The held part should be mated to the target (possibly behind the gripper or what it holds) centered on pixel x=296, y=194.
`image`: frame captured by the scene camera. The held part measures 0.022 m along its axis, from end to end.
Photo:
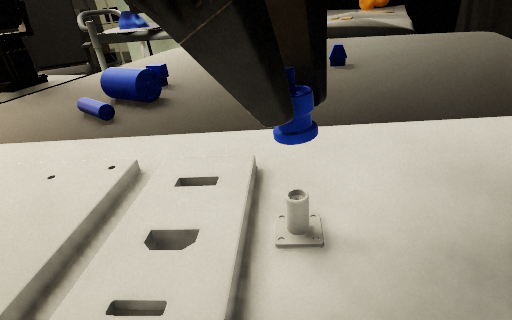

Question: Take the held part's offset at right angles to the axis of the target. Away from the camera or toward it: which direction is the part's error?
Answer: Away from the camera.
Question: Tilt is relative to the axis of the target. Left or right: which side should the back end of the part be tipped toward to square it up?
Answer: Right
